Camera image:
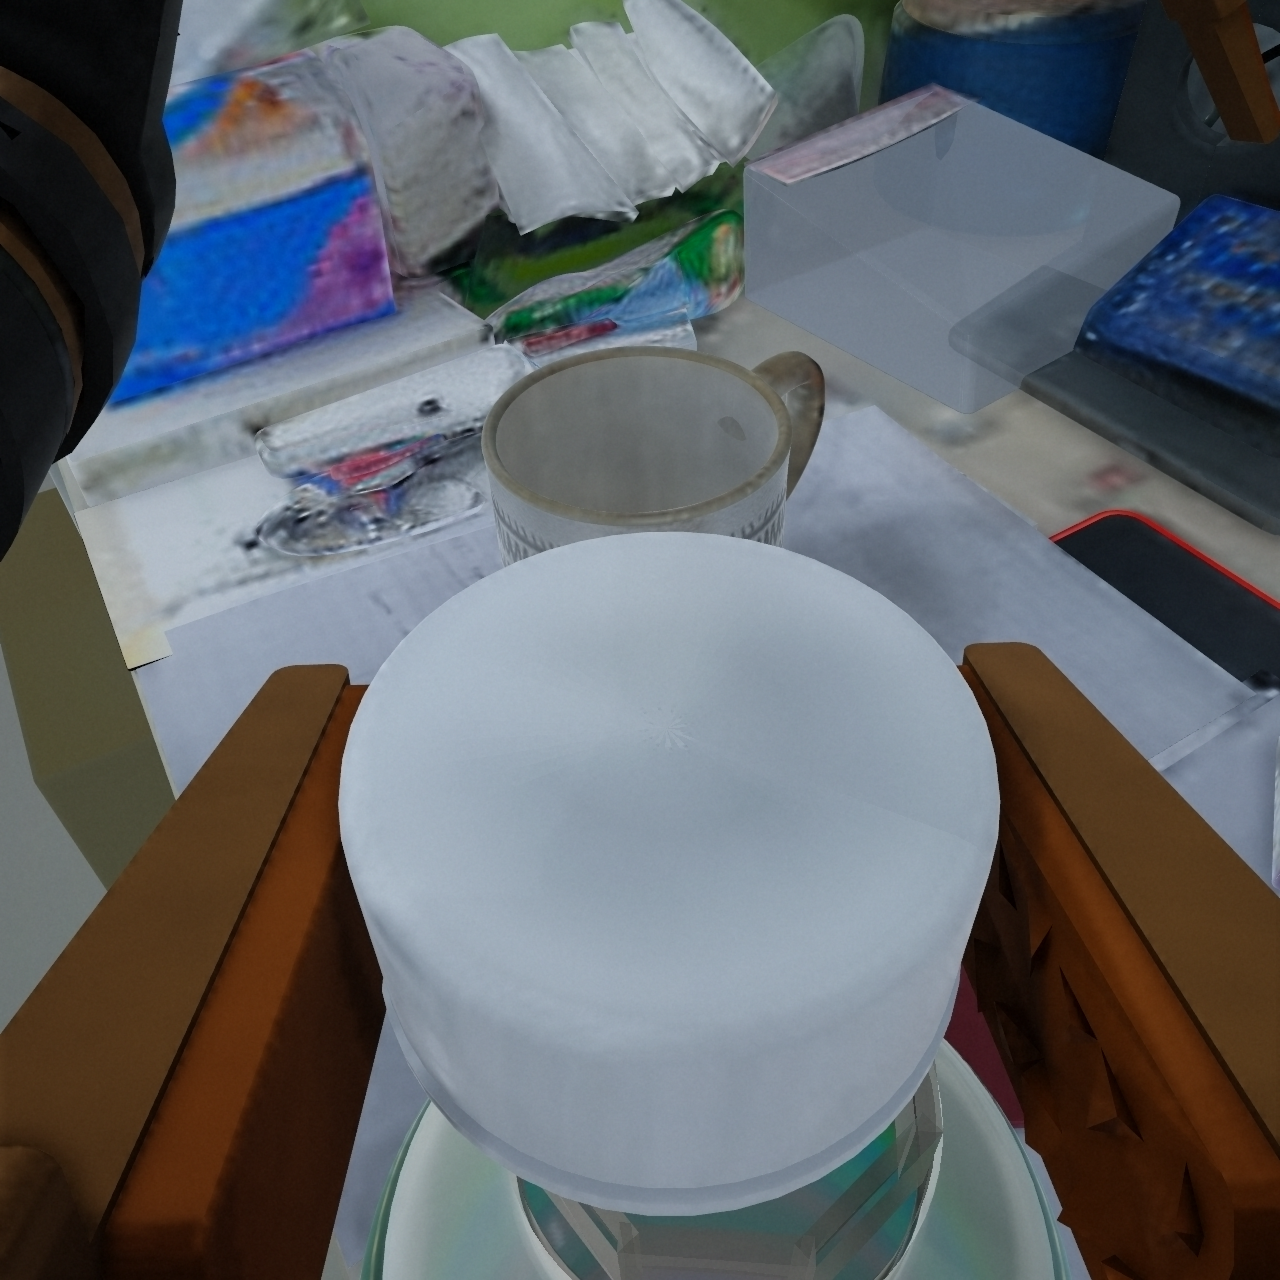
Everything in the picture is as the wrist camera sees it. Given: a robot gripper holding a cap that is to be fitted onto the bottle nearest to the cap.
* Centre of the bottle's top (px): (720, 1030)
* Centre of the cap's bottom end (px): (667, 919)
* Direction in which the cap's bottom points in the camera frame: [0.02, 0.70, 0.71]
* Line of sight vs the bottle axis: 25.8°
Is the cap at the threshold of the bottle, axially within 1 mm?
No
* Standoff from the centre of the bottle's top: 6.3 mm
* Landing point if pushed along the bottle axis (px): (668, 976)
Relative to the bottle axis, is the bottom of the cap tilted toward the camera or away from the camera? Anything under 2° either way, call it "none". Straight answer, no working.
none
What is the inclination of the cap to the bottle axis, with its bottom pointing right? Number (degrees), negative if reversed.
-0.5
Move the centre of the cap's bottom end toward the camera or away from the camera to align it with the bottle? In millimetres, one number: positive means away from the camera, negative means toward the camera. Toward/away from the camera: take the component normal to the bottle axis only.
-3.2
